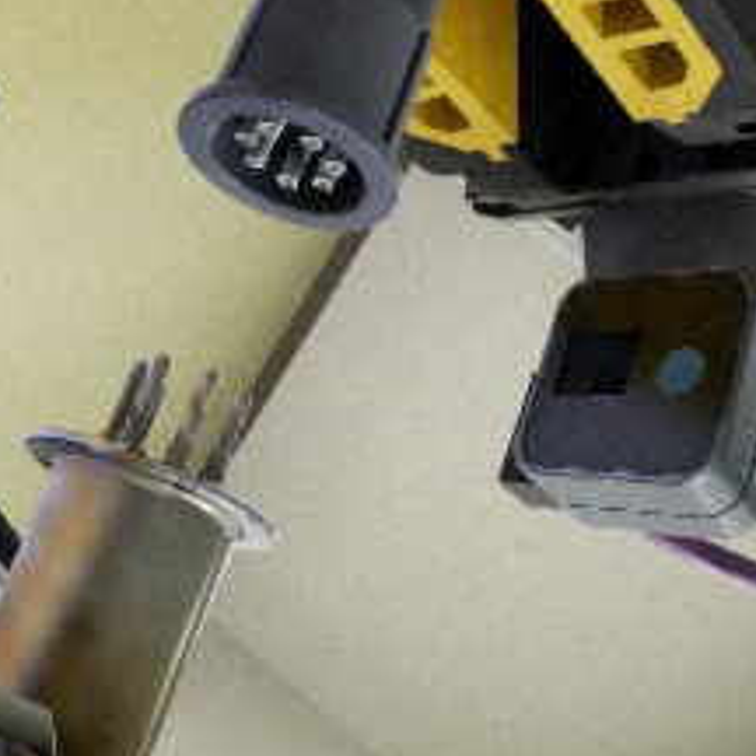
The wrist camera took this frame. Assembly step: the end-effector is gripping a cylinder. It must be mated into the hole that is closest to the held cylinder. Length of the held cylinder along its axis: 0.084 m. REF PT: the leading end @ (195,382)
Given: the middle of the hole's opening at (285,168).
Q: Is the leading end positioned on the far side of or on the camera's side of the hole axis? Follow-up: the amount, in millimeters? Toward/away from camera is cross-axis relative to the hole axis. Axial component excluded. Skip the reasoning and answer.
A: camera's side, 7 mm
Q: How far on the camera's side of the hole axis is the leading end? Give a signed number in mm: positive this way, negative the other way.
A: 7
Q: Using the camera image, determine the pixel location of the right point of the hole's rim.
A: (362,201)
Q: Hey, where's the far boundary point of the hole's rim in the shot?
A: (270,202)
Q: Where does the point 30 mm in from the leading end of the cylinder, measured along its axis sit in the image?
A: (89,638)
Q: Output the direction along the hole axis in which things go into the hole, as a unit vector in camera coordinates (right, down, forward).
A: [0.37, -0.89, 0.25]
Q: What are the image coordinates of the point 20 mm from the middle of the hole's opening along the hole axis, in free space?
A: (228,303)
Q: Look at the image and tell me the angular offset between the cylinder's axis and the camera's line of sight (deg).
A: 73°
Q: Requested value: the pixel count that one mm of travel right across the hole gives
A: 7.9
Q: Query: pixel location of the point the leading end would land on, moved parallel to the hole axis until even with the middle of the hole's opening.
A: (296,144)
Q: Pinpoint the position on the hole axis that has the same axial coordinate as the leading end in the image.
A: (189,396)
